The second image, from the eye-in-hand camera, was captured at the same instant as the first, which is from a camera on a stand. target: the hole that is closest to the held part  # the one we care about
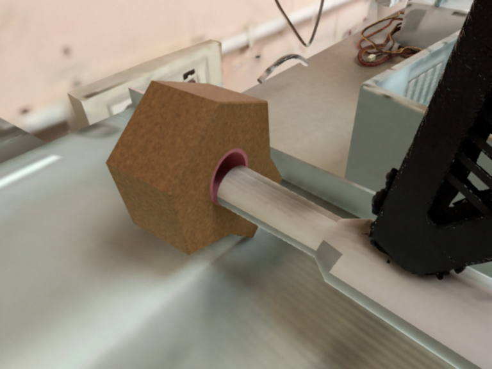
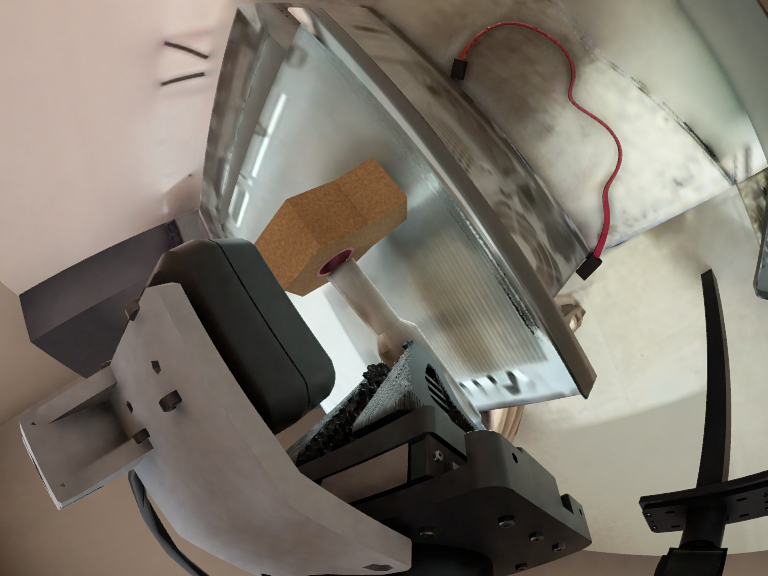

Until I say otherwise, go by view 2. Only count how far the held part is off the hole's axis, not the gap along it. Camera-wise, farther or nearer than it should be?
Farther

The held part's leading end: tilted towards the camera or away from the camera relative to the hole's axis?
Towards
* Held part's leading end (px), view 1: (232, 185)
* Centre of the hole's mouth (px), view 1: (230, 176)
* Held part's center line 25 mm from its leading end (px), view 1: (290, 218)
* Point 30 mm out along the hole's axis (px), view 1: (304, 208)
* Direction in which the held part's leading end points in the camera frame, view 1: [-0.77, -0.43, 0.46]
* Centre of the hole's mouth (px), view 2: (335, 262)
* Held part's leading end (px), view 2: (339, 267)
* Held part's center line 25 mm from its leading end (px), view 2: (368, 306)
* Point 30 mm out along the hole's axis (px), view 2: (371, 310)
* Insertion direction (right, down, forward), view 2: [-0.60, -0.79, 0.14]
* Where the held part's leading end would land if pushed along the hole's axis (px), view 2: (336, 263)
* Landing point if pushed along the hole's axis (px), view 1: (226, 182)

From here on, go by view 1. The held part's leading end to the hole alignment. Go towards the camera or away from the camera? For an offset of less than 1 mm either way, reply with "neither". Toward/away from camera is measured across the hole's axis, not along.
neither
